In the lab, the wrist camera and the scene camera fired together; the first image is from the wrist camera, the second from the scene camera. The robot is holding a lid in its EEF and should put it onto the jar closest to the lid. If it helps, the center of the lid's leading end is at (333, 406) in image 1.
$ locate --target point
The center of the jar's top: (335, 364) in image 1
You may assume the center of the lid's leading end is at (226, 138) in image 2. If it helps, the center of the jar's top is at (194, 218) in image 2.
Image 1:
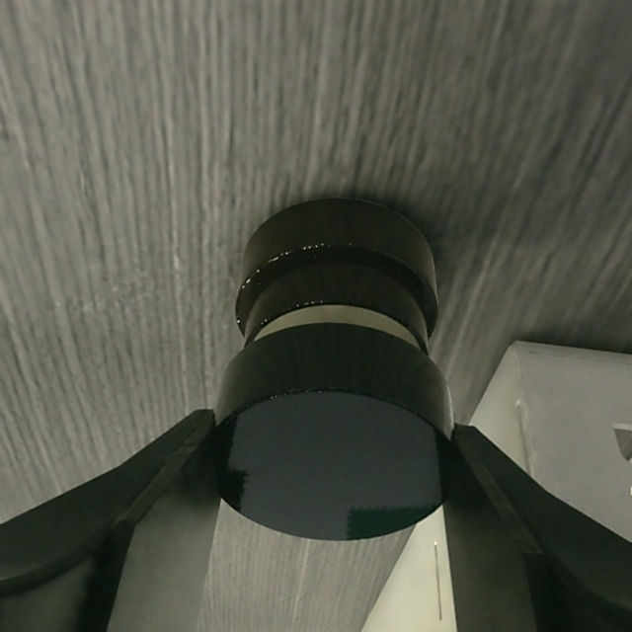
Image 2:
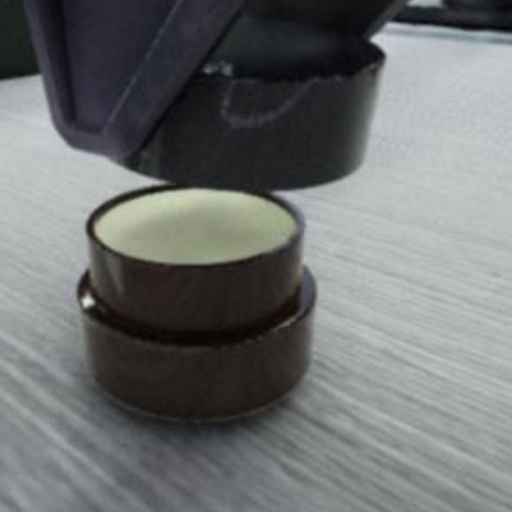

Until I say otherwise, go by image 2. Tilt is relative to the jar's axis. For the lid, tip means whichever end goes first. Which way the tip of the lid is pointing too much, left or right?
It points too much to the left.

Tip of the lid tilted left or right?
Left

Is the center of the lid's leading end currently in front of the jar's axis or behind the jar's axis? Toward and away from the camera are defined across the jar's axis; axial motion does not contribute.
in front

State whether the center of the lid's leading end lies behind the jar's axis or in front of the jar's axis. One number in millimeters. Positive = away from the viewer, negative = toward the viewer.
-4

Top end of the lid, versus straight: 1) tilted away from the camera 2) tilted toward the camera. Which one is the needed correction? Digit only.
1

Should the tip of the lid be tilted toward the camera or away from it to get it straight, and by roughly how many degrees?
Toward the camera, 2.4°
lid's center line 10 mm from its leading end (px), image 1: (331, 448)
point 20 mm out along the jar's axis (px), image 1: (333, 444)
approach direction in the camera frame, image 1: [0.03, -0.74, 0.67]
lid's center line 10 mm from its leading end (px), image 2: (232, 77)
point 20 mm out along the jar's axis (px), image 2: (192, 109)
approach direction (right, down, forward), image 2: [0.05, 0.89, 0.46]
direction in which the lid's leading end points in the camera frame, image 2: [-0.04, 0.86, 0.51]
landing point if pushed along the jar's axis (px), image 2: (225, 226)
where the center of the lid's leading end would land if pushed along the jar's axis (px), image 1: (334, 343)
